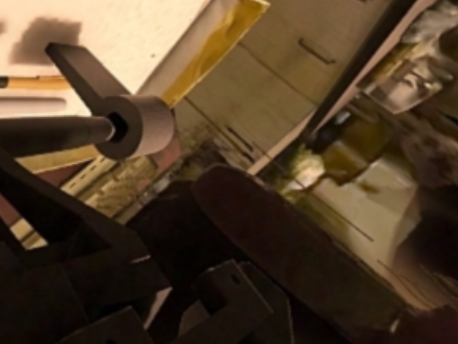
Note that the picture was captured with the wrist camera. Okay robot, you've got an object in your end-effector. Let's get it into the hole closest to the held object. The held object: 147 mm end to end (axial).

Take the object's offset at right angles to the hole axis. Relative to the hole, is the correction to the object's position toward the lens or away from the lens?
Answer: Away from the lens

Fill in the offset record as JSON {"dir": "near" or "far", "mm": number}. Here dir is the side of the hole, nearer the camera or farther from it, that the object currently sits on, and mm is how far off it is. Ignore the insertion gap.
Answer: {"dir": "near", "mm": 6}
